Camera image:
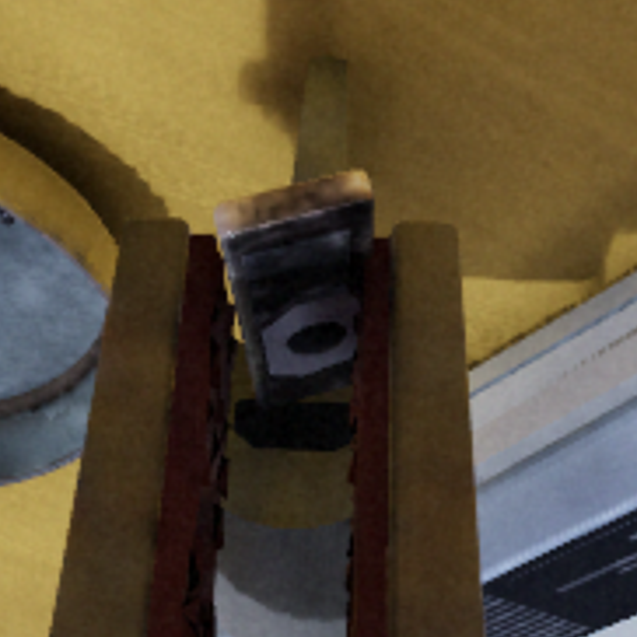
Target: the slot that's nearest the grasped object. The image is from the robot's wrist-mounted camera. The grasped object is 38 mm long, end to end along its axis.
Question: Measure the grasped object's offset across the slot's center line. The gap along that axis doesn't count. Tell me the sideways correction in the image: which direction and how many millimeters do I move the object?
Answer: Left, 2 mm

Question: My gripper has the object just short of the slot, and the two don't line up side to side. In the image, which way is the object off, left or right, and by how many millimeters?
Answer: Right, 2 mm

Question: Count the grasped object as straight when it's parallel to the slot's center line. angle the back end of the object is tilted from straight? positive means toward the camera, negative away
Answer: +13°
